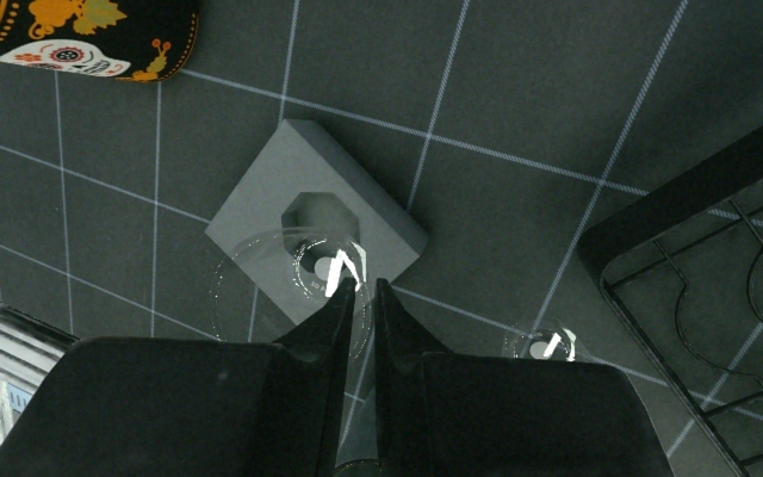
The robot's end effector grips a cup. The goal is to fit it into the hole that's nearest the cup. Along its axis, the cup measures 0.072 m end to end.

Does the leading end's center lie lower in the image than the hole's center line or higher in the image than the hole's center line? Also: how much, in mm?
lower, 15.4 mm

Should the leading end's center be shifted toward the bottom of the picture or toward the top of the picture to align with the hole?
up

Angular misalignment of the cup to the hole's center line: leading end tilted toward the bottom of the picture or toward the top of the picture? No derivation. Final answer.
down

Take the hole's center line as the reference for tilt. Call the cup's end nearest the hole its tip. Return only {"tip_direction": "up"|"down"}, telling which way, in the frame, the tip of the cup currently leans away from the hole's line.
{"tip_direction": "down"}

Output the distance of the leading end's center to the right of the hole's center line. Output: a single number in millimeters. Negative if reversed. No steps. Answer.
10.9

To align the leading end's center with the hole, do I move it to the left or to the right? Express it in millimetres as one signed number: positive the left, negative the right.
10.9

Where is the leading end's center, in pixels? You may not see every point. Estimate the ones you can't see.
(329, 266)

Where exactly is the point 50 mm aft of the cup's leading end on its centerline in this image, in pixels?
(305, 292)

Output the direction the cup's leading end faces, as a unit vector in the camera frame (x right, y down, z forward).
[0.07, -0.16, 0.98]

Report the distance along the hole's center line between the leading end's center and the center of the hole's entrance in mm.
12.0 mm

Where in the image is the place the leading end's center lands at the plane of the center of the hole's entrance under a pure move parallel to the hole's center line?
(337, 259)

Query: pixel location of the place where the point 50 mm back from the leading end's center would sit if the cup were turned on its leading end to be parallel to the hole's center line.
(284, 303)
